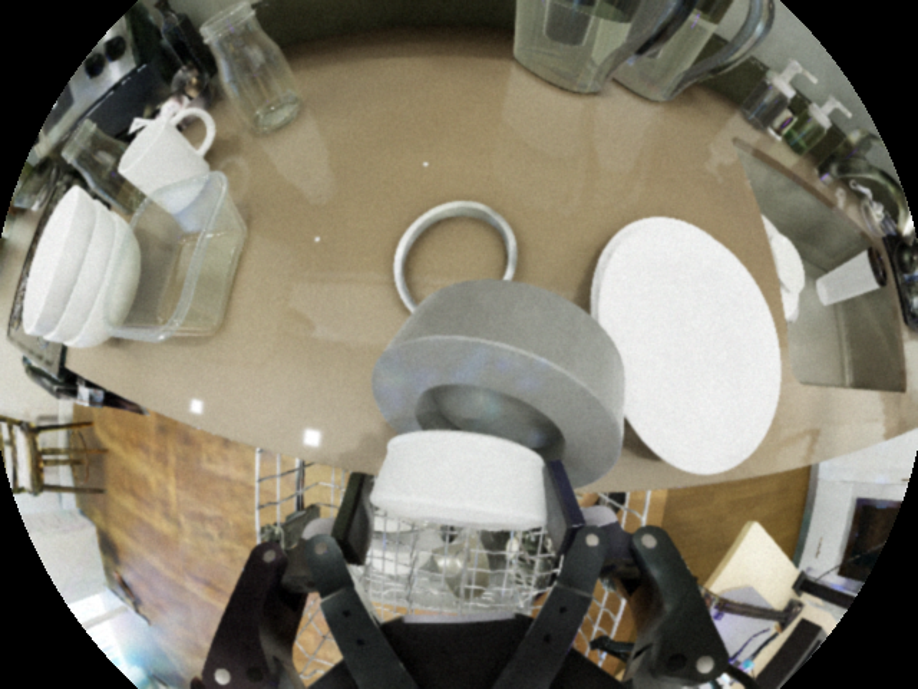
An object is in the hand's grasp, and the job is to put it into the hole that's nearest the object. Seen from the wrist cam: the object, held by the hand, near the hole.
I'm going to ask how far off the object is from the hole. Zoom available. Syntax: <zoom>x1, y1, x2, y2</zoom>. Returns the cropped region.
<zoom>330, 310, 660, 640</zoom>
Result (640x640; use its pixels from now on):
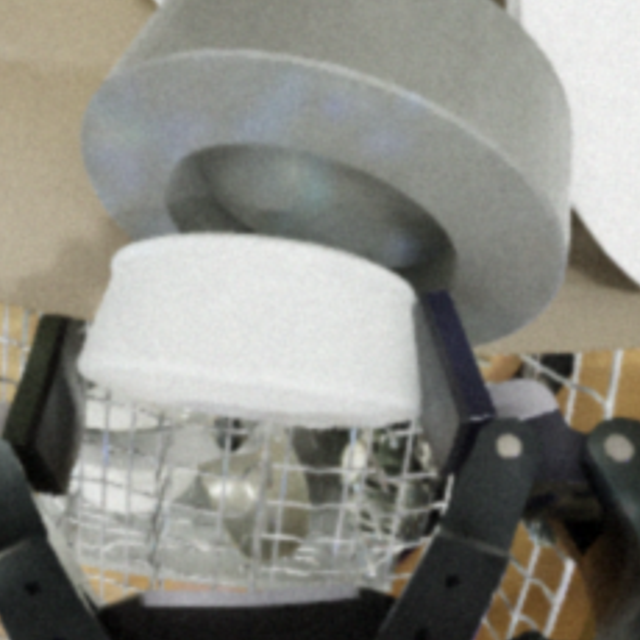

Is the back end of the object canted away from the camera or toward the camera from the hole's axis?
Away

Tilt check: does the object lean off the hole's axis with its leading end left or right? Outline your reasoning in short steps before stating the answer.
Leading end at (263, 284)
20 mm back along its center line: (251, 369)
If it were straight, that would be at (231, 361)
The difference has a component of 22.2 px right
At about 4.66 px/mm, that's 22.2 / 4.66 = 4.8 mm
Its back end leans asin(4.8 / 20) = 14° that way, so its leading end points left
Final answer: Left
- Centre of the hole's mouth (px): (305, 246)
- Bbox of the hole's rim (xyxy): [163, 143, 457, 319]
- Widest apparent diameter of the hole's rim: 308 px
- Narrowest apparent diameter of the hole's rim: 152 px
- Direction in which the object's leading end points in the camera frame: [0.13, -0.79, 0.59]
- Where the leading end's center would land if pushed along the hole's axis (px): (282, 238)
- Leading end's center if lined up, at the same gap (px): (287, 293)
